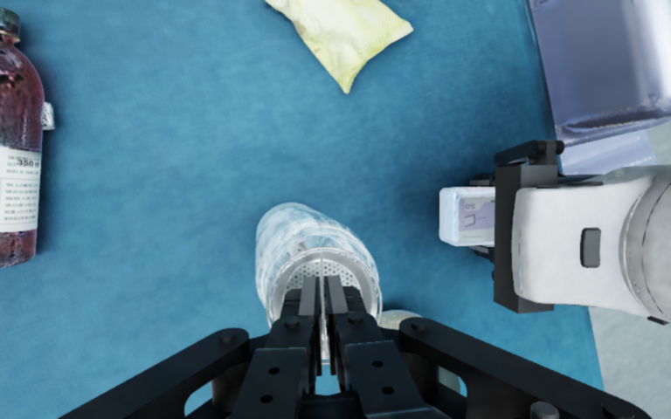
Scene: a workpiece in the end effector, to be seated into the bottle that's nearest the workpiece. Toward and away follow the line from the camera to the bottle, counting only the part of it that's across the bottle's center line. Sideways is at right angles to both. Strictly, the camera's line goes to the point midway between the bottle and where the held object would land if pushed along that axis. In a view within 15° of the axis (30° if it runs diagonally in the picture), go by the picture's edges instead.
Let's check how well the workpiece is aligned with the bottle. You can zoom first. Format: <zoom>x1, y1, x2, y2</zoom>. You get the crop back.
<zoom>190, 170, 430, 410</zoom>
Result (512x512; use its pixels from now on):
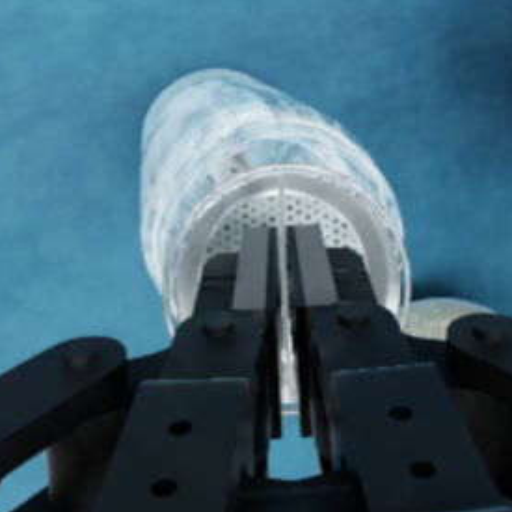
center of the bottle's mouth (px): x=285, y=252
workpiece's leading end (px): x=284, y=276
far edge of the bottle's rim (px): x=339, y=344
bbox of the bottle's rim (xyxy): [170, 140, 393, 361]
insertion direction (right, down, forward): [-0.20, -0.07, 0.98]
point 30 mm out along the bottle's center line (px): x=311, y=293
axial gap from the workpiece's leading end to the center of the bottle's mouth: 1.28 cm
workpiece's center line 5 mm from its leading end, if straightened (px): x=288, y=283
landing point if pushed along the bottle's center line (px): x=274, y=260
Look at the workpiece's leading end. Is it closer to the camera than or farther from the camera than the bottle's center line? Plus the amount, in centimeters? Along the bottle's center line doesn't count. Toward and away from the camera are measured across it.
farther, 0.02 cm
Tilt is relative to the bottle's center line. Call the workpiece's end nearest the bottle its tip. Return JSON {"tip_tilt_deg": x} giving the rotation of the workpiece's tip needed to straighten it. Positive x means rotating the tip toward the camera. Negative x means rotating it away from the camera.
{"tip_tilt_deg": 10}
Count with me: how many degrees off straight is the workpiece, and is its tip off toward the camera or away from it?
10 degrees, away from the camera.
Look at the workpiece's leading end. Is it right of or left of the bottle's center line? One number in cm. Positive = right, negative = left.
-0.30
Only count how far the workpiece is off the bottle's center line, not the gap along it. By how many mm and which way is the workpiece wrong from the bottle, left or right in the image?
3.0 mm left
